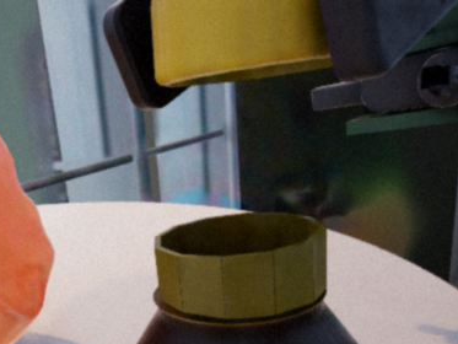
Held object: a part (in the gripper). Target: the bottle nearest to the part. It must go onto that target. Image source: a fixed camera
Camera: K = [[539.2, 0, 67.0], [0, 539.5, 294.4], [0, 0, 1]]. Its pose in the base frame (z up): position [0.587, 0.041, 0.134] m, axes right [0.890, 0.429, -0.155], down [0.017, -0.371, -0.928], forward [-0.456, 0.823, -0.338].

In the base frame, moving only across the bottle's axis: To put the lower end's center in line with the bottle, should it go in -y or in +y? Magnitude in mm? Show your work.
Move right ≈ -7.6 mm, along [0.99, 0.15, 0.00]
Move away from the camera ≈ 3.3 mm, along [-0.15, 0.99, 0.00]
y: -7.6 × 0.15 + 3.3 × 0.99 = 2.1 mm
So: +y, 2.1 mm
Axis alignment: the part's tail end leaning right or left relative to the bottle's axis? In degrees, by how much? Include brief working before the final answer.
Lower end at (267, 73)
10 mm back along its center line: (266, 15)
If it were straight, that would be at (266, 15)
The difference has a component of 0.7 px right
At about 5.89 px/mm, that's 0.7 / 5.89 = 0.1 mm
Its tail end leans asin(0.1 / 10) = 1° that way, so its lower end points left
So: Right, 1 degree
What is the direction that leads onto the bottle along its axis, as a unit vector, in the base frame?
[0.00, 0.00, -1.00]
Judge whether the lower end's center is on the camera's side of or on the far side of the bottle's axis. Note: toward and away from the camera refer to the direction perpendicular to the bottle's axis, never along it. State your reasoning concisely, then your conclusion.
Lower end at (267, 73), bottle at (234, 232)
Gap along the axis ≈ 31.4 mm
Pushed straight on, it lands at (272, 233)
Its miss has a component of 4.1 px towards the camera
Scale that way ≈ 1.25 px/mm
Offset = 4.1 / 1.25 = 3.3 mm
So: Camera's side
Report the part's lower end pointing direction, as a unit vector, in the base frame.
[0.00, -0.07, -1.00]
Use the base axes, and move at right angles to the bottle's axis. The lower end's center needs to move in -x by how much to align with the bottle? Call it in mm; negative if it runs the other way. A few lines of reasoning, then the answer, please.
Move right ≈ -7.6 mm, along [0.99, 0.15, 0.00]
Move away from the camera ≈ 3.3 mm, along [-0.15, 0.99, 0.00]
x: -7.6 × 0.99 + 3.3 × -0.15 = -8.0 mm
So: 8.0
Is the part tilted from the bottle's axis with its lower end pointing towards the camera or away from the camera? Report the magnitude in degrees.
Towards, 4 degrees
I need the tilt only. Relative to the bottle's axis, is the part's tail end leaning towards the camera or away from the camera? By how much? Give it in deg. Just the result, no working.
Away, 4 degrees
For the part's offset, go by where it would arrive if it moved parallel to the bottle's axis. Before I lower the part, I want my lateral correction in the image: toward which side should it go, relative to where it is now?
The left.
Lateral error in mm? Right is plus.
7.6 mm
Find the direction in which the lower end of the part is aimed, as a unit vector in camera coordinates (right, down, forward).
[0.13, 0.95, 0.28]
